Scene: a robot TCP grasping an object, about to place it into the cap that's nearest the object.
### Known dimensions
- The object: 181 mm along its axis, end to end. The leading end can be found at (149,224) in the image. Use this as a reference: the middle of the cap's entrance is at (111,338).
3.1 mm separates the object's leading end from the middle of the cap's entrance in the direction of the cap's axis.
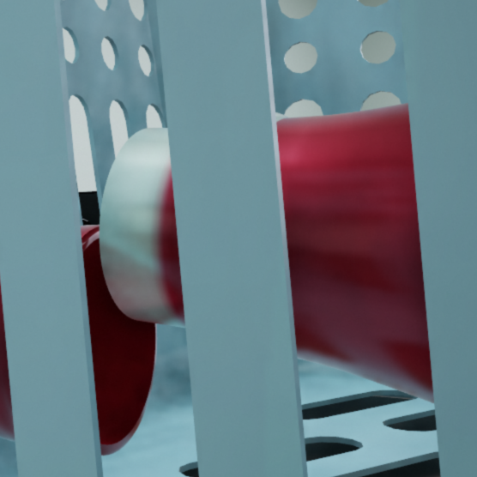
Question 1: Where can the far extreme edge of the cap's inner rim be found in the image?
(155,334)
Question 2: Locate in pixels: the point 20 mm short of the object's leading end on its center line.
(282,234)
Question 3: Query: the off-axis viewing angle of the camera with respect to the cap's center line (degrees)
63
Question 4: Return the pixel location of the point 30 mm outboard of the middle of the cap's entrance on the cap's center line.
(330,349)
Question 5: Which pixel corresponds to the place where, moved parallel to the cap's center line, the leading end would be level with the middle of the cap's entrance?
(130,224)
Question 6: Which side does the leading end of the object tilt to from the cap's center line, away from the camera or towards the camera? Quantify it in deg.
3 deg away
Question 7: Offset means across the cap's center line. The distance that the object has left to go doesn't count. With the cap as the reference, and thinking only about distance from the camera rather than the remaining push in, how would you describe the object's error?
Further from the camera than the target
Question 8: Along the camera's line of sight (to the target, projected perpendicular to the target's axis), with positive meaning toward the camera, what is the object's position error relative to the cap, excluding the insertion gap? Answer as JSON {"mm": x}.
{"mm": -6.8}
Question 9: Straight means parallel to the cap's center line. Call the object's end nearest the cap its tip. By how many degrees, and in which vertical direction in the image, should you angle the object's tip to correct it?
6° down
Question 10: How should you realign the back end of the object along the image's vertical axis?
Tilt it up
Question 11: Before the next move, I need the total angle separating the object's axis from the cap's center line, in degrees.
7
